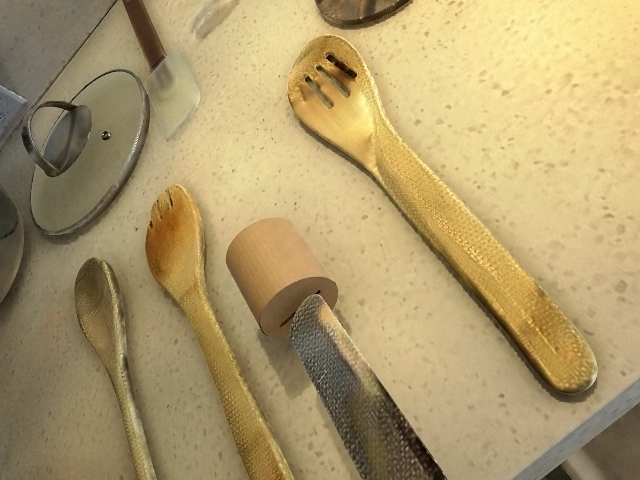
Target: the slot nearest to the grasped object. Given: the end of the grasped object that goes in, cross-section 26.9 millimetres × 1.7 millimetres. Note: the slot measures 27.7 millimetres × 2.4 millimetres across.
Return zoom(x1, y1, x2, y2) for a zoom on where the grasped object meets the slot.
zoom(260, 230, 500, 470)
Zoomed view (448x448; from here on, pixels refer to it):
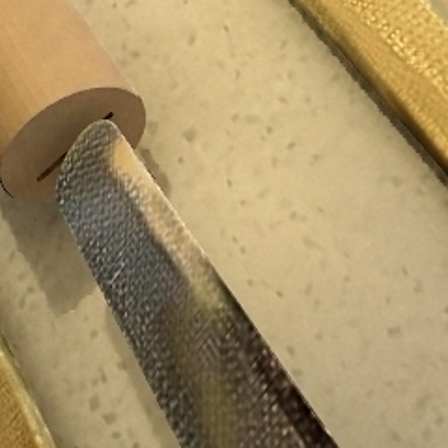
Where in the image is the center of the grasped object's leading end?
(73, 146)
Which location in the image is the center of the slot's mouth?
(75, 147)
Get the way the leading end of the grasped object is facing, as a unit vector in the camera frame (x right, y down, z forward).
[-0.34, -0.39, 0.85]
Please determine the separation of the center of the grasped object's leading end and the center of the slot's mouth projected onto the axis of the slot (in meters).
0.0035 m
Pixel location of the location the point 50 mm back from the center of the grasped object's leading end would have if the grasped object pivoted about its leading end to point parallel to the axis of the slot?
(166, 298)
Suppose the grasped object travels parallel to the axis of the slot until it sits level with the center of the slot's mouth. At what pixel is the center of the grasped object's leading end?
(67, 137)
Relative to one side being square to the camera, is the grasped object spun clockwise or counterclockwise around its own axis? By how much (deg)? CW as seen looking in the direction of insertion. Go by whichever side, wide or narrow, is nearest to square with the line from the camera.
counterclockwise, 29 deg
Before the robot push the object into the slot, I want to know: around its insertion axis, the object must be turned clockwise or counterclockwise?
Clockwise
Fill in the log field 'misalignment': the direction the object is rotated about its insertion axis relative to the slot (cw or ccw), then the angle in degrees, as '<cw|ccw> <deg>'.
ccw 13
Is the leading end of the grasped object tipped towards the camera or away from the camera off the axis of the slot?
away
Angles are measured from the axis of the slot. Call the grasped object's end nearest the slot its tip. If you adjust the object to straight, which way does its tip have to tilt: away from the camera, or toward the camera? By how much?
Toward the camera, 19 degrees
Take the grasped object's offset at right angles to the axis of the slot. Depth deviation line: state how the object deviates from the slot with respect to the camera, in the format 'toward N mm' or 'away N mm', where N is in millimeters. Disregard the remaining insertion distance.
toward 5.7 mm
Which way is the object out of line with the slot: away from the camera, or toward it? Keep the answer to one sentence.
It is out of line toward the camera.
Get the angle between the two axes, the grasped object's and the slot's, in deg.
19 deg
